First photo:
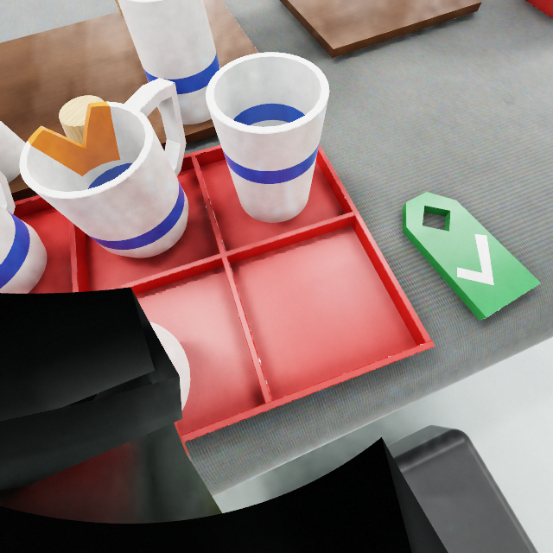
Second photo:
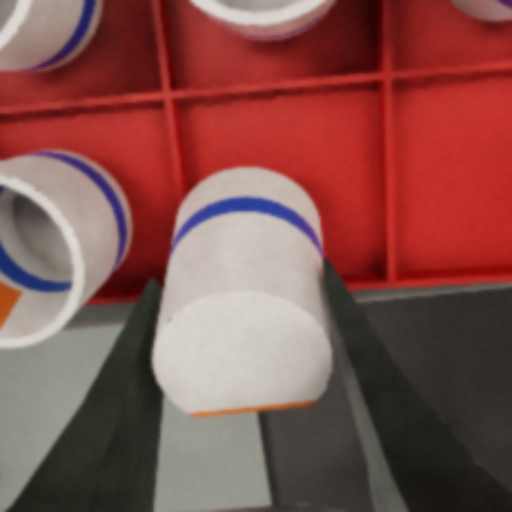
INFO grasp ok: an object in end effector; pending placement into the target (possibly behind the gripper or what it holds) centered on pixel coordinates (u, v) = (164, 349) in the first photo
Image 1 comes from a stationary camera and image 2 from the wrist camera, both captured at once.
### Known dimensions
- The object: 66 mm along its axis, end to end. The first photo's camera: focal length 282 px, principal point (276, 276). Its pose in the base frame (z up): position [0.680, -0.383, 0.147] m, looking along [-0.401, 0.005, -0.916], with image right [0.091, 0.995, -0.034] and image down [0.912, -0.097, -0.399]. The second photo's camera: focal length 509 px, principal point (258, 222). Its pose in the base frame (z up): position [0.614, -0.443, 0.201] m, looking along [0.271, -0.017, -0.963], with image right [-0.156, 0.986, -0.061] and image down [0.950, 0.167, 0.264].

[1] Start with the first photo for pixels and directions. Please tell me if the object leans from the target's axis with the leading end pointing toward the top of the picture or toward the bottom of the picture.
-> up
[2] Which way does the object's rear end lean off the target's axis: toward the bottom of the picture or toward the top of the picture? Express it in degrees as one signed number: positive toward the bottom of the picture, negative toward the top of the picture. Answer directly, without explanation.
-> +10
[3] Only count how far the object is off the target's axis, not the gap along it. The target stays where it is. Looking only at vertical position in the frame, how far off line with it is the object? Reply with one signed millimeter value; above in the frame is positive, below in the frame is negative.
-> -17 mm
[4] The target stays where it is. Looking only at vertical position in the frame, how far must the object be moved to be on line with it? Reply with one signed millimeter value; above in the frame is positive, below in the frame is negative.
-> +17 mm
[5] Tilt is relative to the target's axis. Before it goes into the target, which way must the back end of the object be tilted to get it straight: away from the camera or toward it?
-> The back end must be tilted 9° away from the camera.
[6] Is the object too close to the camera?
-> No.
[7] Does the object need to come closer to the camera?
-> Yes.
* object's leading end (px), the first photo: (125, 383)
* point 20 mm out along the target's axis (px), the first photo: (144, 341)
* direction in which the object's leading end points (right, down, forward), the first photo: [-0.07, 0.21, 0.97]
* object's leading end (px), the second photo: (248, 234)
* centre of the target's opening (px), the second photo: (283, 193)
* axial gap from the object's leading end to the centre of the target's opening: 12 mm
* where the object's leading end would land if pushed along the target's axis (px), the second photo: (250, 225)
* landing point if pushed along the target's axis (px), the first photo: (139, 384)
